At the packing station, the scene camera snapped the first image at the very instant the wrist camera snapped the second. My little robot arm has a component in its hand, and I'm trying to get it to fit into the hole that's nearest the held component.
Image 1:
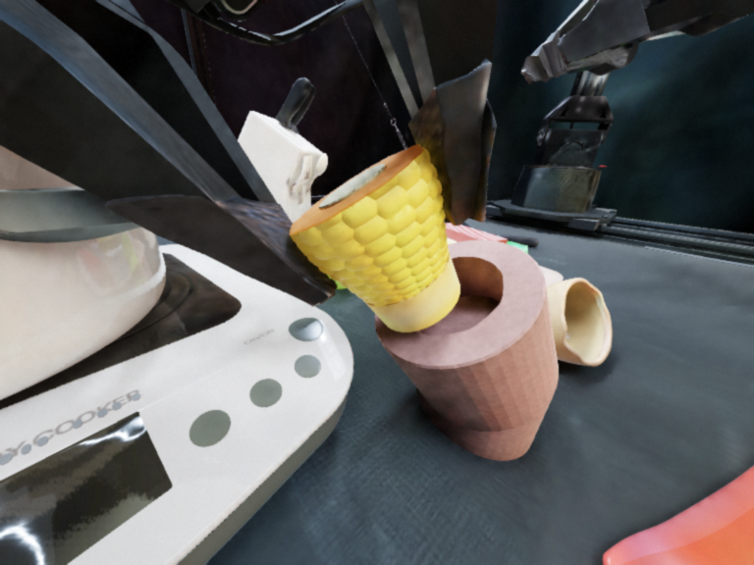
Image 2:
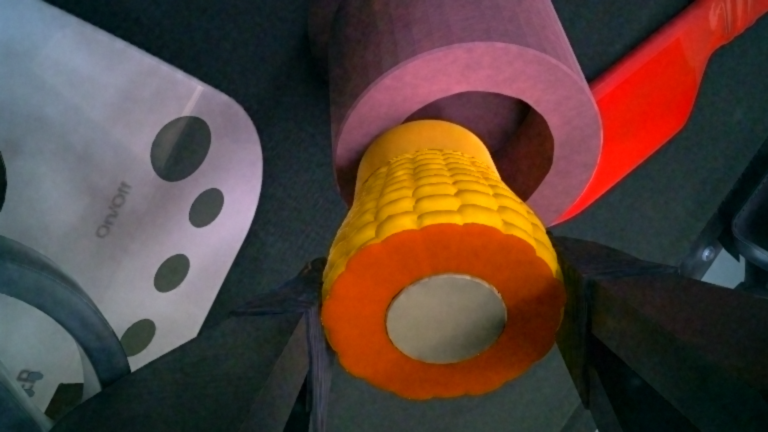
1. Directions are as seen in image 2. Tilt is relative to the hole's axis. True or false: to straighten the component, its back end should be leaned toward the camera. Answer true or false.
false

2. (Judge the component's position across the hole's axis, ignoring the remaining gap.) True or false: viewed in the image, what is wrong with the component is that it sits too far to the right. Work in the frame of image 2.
False
